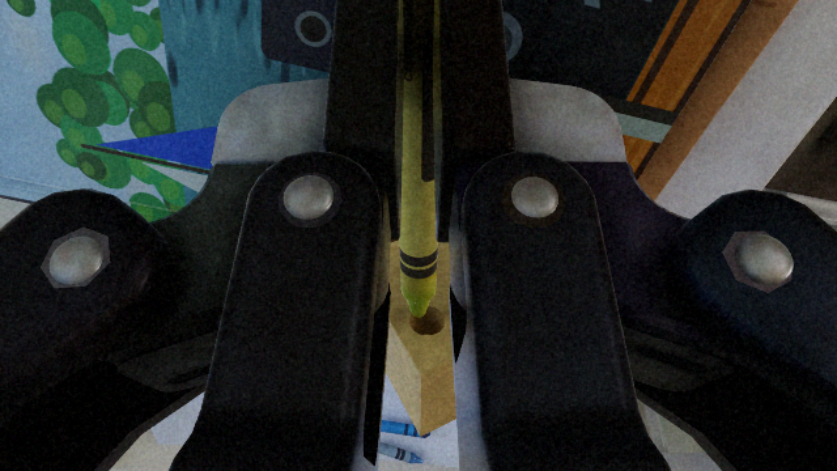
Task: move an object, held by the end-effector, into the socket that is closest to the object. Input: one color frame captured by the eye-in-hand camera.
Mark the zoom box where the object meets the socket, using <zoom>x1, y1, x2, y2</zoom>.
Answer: <zoom>370, 200, 530, 360</zoom>
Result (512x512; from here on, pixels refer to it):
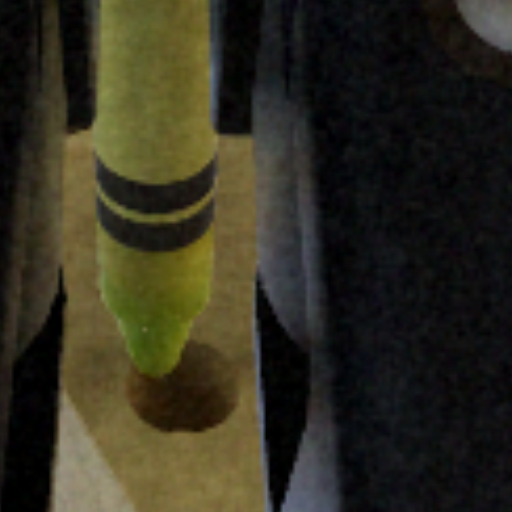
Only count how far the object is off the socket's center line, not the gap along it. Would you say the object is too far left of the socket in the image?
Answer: Yes
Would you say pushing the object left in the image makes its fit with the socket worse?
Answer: Yes
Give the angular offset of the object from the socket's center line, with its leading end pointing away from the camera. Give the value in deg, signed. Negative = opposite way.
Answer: +1
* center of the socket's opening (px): (183, 386)
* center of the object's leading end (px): (155, 365)
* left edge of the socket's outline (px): (125, 385)
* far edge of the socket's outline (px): (183, 340)
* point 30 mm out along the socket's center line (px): (189, 97)
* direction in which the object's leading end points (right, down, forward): [0.00, 0.71, 0.70]
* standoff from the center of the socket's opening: 0.23 cm
